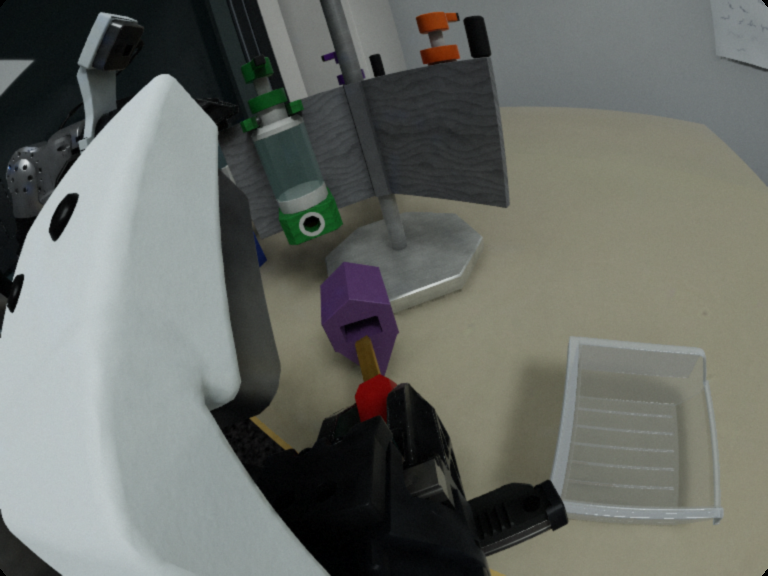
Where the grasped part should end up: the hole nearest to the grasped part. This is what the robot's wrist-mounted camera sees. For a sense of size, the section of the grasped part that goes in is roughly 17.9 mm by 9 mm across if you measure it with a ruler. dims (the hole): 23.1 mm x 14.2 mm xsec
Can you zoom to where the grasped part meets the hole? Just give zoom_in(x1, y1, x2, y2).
zoom_in(310, 250, 490, 430)
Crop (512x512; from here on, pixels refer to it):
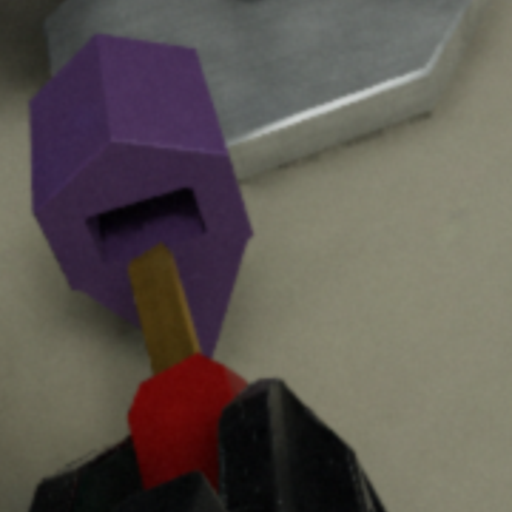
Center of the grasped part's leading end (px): (147, 253)
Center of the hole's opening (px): (146, 226)
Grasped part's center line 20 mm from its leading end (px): (169, 336)
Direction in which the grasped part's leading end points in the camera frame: [-0.24, -0.64, 0.73]
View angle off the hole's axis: 42 degrees
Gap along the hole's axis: 15 mm
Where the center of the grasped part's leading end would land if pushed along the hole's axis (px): (138, 203)
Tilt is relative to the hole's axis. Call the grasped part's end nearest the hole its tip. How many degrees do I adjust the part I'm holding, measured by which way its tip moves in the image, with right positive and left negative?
3°
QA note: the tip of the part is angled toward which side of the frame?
Left
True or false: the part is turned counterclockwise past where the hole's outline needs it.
True
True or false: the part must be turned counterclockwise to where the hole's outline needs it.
False
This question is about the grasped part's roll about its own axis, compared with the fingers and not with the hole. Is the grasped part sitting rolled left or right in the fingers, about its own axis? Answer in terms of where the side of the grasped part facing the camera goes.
Left
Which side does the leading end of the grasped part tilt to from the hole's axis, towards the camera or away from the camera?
Towards
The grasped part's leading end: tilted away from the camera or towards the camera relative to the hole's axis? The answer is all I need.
Towards
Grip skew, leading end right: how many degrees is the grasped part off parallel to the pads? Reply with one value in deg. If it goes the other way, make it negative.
0
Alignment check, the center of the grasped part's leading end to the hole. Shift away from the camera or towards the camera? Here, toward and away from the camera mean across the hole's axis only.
Away
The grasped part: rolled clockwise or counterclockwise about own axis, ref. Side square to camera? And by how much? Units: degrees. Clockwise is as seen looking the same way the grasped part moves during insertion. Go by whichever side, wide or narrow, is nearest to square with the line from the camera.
25 degrees counterclockwise
